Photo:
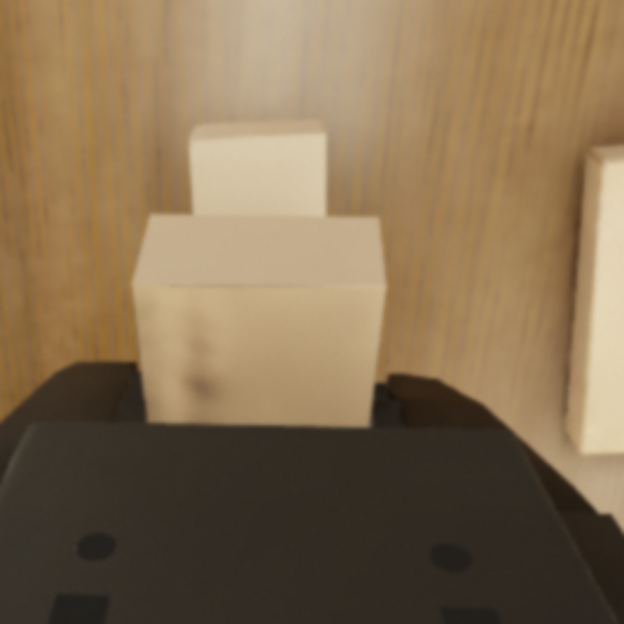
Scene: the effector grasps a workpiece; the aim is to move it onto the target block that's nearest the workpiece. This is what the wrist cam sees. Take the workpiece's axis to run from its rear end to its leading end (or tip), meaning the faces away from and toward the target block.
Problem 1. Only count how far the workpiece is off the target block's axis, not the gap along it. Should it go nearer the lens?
No
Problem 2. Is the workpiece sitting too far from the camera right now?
No
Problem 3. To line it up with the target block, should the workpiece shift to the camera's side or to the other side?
the other side
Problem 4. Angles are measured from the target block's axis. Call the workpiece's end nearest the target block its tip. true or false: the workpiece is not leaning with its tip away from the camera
true
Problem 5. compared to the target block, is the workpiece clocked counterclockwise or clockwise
clockwise
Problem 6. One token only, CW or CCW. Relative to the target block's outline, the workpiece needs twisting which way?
CCW
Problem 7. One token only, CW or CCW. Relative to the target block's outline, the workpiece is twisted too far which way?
CW
